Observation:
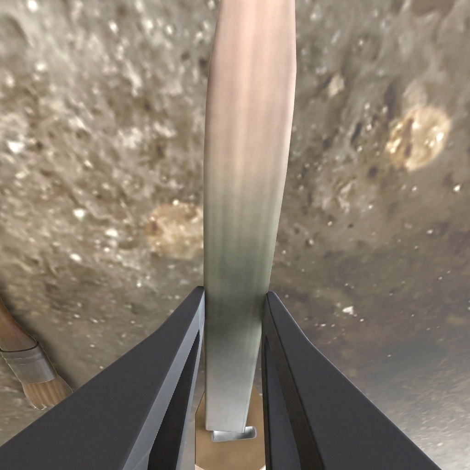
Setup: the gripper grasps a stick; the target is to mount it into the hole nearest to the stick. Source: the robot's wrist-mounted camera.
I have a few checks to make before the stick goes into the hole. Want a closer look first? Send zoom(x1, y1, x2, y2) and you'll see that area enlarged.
zoom(170, 320, 320, 470)
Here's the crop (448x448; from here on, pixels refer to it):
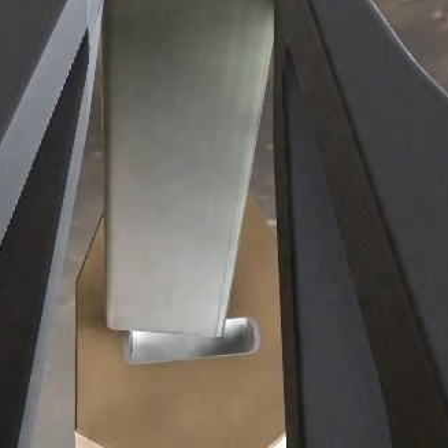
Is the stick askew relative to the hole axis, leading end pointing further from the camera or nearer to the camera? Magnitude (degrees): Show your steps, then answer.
Leading end at (164, 323)
50 mm back along its center line: (174, 190)
If it were straight, that would be at (172, 171)
The difference has a component of 18.4 px nearer to the camera
At about 5.89 px/mm, that's 18.4 / 5.89 = 3.1 mm
Its tail end leans asin(3.1 / 50) = 4° that way, so its leading end points further from the camera
Answer: 4 degrees further
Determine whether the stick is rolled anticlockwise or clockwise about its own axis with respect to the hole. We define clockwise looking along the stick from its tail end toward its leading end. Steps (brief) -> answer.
Across its leading end, its midline runs from (106, 319) to (223, 328)
Matched to the hole, that would run from (105, 329) to (222, 318)
So it's rolled about 9° clockwise
Answer: Clockwise
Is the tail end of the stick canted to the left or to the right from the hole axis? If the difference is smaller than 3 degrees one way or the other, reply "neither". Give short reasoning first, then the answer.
Leading end at (164, 323)
50 mm back along its center line: (174, 190)
If it were straight, that would be at (172, 171)
The difference has a component of 3.4 px to the right
At about 6.23 px/mm, that's 3.4 / 6.23 = 0.5 mm
Its tail end leans asin(0.5 / 50) = 1° that way, so its leading end points to the left
Answer: neither
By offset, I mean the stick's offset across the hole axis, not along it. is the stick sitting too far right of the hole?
no
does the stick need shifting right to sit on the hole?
yes
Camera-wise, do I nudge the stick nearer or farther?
nearer
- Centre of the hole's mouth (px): (191, 339)
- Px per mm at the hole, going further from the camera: 5.7
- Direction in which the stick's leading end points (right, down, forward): [-0.05, 0.80, 0.60]
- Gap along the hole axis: 1.3 mm
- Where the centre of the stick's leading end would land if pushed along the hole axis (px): (164, 327)
